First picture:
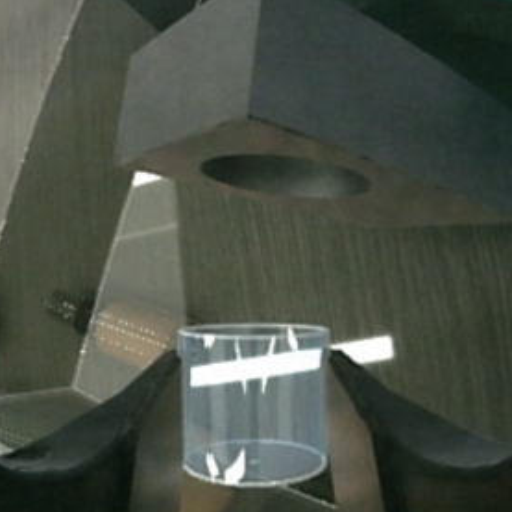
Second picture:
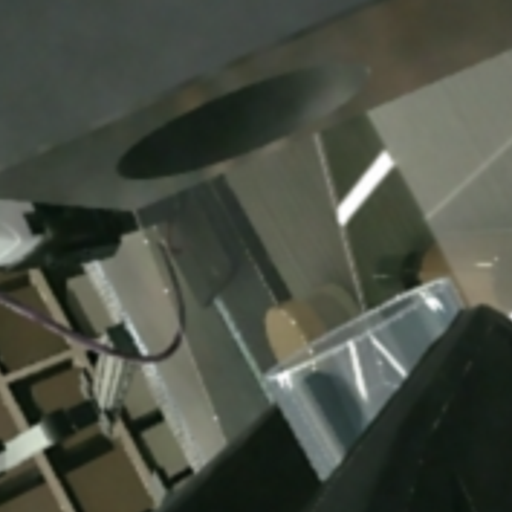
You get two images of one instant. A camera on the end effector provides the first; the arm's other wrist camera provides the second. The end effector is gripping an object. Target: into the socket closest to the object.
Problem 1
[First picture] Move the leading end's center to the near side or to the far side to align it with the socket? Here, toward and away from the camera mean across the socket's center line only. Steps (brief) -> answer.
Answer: The first picture: leading end at (253, 329), socket at (285, 178)
The second picture: leading end at (355, 326), socket at (246, 126)
Let g be the gap along the axis, d the offset away from the first picture's camera, and s the offset to the right in the first picture
s ≈ -3.8 mm
In the first picture it looks 38.2 mm out along the axis: 0.98 g + 0.22 d = 38.2
In the second picture it looks 4.4 mm across the axis (right is positive): 0.69 d + 0.72 s = 4.4
Solving: g = 36.7 mm, d = 10.3 mm
So: Near side

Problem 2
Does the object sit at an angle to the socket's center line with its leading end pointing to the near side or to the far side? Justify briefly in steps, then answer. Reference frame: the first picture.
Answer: If it were straight, the object would be seen about 93° from end-on
It's seen about 94° from end-on
Its tail end leans 94 - 93 = 1° to the far side, so its leading end points to the near side
So: Near side
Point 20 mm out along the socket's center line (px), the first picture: (276, 261)
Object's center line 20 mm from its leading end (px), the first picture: (253, 406)
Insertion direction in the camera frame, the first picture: [0.11, -0.99, 0.04]
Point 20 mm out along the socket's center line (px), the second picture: (296, 247)
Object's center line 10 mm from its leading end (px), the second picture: (380, 373)
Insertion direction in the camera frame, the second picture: [-0.37, -0.91, -0.19]
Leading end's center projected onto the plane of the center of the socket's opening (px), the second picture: (275, 129)
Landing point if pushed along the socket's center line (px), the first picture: (269, 185)
